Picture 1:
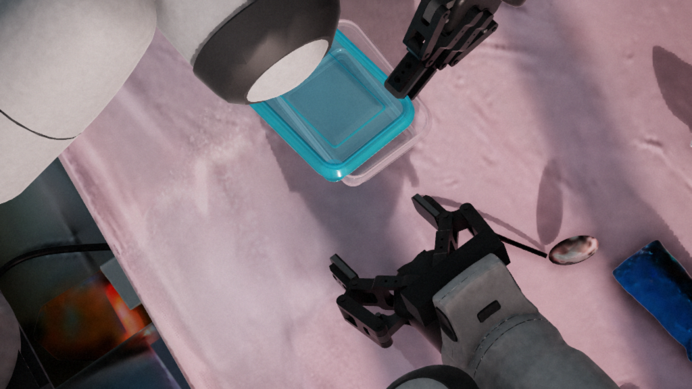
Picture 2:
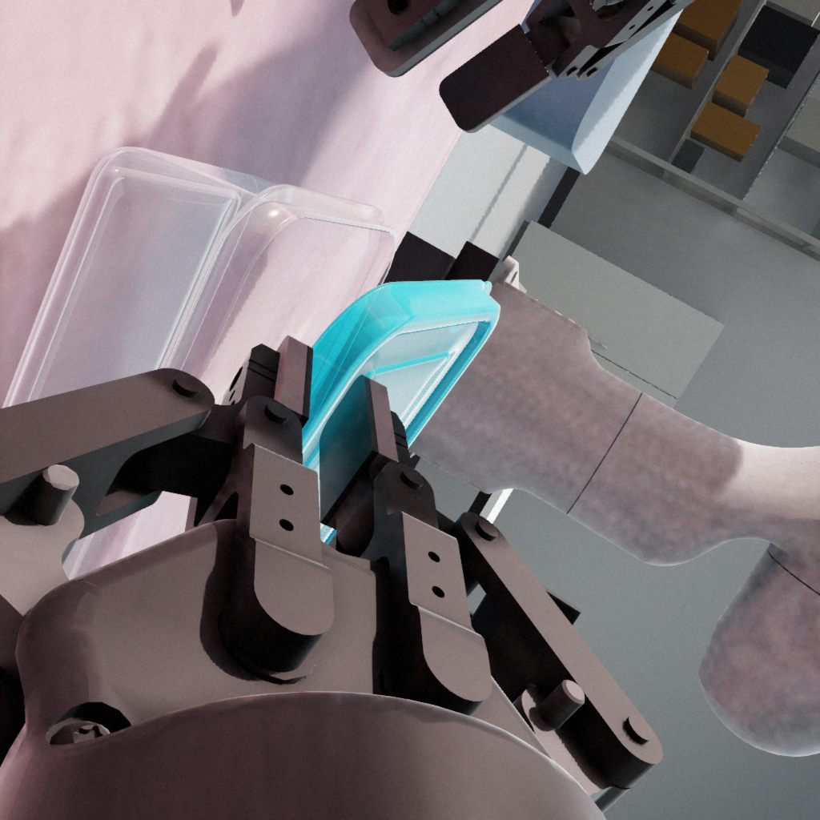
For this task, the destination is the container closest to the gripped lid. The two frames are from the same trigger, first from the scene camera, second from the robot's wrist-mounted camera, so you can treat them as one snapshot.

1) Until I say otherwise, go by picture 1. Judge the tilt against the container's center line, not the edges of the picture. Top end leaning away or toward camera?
away

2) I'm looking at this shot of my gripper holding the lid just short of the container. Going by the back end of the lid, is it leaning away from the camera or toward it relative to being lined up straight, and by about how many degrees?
Away from the camera, 9°

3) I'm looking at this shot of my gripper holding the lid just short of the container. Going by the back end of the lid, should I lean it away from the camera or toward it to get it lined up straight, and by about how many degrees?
Toward the camera, 9°

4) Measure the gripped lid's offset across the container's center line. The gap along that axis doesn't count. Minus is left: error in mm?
-22.1 mm

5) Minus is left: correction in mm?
22.1 mm

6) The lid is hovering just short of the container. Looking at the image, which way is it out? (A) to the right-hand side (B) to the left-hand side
B

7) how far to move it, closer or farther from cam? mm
farther, 6.4 mm

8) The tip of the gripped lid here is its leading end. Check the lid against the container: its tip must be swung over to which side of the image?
Left

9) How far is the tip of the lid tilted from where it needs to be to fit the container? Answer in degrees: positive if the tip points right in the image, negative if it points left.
+2°

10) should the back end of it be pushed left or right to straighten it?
right

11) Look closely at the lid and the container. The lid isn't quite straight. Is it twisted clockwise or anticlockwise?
anticlockwise
